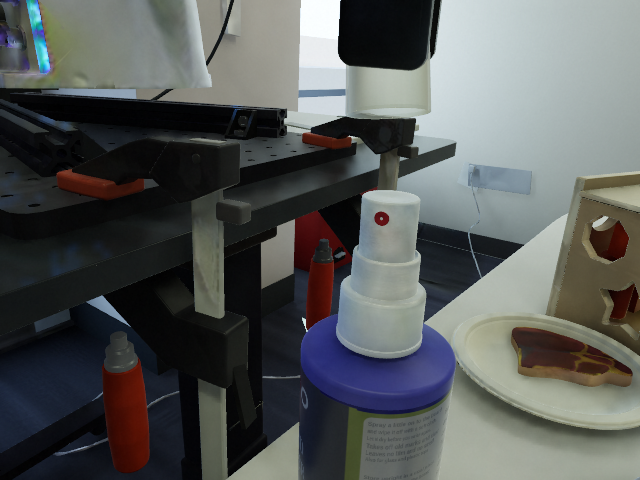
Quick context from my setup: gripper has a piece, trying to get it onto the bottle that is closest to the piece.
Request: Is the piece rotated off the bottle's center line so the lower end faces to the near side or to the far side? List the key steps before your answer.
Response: If it were straight, the piece would be seen about 85° from end-on
It's seen about 83° from end-on
Its back end leans 85 - 83 = 2° to the near side, so its lower end points to the far side
=> Far side

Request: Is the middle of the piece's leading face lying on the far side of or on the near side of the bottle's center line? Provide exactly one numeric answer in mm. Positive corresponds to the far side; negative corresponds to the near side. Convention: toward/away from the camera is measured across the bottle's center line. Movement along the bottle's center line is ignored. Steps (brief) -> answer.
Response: Lower end at [387, 113], bottle at [391, 196]
Gap along the axis ≈ 23.4 mm
Pushed straight on, it lands at [381, 192]
Its miss has a component of 3.3 px to the far side
Scale that way ≈ 0.81 px/mm
Offset = 3.3 / 0.81 = 4.1 mm
=> 4.1

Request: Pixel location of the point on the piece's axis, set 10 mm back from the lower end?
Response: [387, 76]

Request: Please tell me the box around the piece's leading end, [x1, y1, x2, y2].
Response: [345, 107, 431, 119]

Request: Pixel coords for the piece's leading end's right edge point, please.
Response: [431, 111]

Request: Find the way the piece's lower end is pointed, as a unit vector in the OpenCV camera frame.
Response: [0.06, 0.93, 0.37]

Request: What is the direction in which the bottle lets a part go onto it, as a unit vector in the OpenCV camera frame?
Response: [-0.04, 0.94, 0.34]

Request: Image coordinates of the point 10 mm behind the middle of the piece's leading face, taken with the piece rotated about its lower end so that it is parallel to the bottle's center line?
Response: [390, 76]

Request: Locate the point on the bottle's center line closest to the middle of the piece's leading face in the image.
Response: [398, 114]

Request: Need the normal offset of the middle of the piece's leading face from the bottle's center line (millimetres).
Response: 5.1
